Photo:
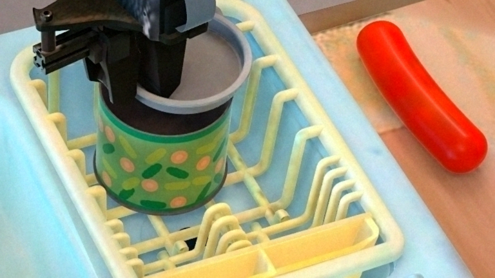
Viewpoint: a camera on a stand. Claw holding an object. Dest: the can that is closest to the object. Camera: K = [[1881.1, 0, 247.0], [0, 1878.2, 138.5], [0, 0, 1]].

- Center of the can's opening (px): [166, 88]
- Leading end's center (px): [181, 69]
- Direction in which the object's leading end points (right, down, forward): [-0.09, 0.66, 0.74]
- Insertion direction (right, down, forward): [-0.09, 0.68, 0.73]
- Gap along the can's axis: 0.0052 m
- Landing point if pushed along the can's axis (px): [180, 76]
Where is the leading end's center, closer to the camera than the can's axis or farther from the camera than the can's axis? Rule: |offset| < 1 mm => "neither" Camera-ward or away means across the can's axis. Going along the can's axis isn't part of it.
Farther
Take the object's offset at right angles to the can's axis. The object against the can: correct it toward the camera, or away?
toward the camera
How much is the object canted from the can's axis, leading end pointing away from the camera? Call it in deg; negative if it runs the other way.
+1
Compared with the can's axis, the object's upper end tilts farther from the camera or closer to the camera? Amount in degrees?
1 degree closer
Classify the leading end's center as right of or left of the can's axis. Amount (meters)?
0.0063 m right
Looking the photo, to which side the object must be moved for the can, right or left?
Left
